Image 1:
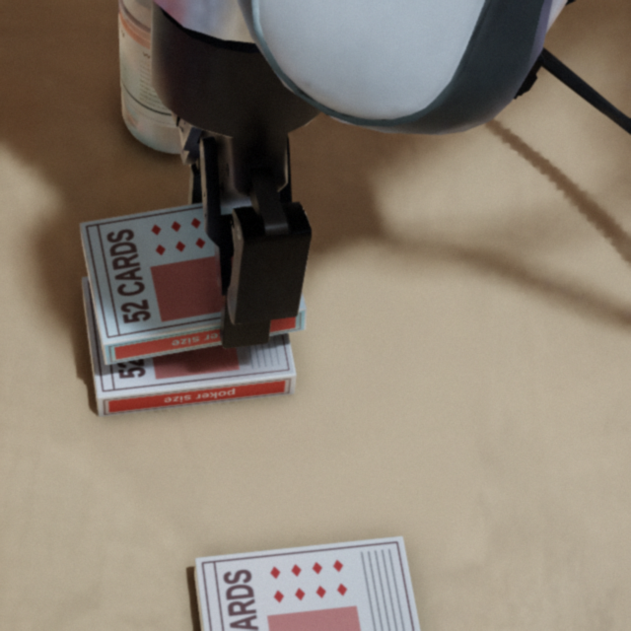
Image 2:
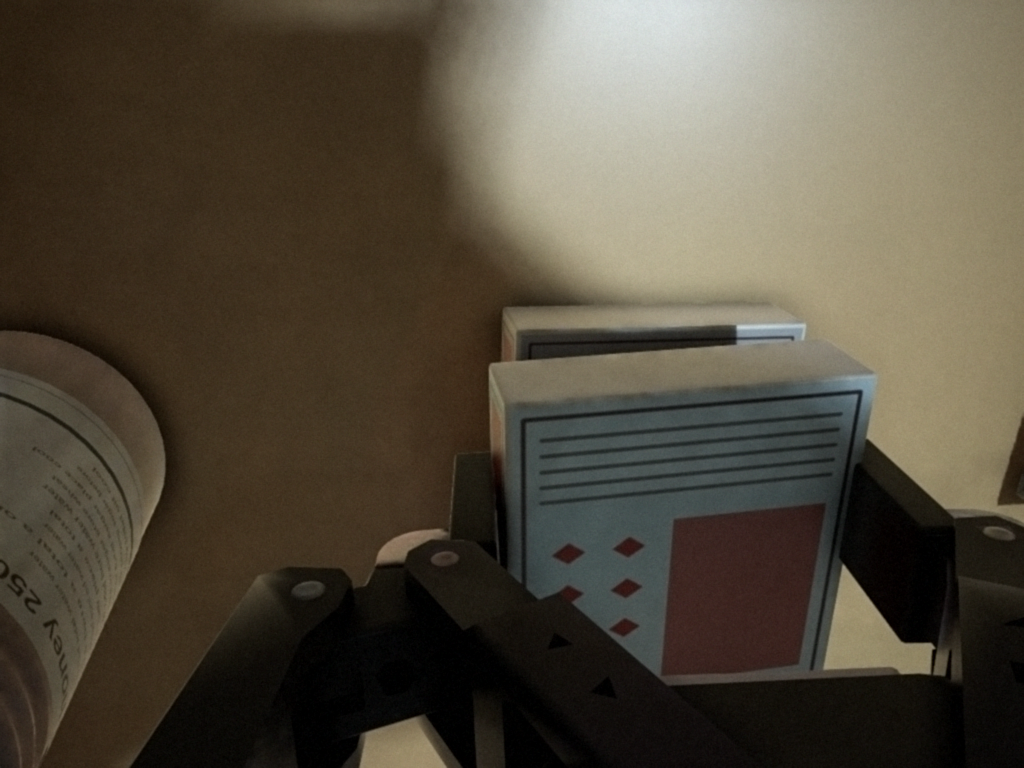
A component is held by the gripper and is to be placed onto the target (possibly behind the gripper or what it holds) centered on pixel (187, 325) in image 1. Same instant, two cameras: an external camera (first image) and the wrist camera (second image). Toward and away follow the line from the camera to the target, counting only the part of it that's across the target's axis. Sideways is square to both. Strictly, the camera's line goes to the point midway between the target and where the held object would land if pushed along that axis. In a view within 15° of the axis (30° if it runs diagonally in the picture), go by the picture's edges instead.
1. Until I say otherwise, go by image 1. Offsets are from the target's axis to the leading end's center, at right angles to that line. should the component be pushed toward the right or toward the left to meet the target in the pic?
toward the left
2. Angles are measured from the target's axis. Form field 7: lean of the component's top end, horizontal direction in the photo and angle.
Left, 2°
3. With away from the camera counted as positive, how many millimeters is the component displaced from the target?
7.4 mm
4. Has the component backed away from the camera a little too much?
Yes
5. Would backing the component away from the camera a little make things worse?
Yes
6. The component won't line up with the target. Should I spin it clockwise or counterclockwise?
Spin it 3° clockwise.
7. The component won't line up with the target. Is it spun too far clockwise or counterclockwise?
It's spun 3° too far counterclockwise.
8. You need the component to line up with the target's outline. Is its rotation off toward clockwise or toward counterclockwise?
It's off toward counterclockwise.
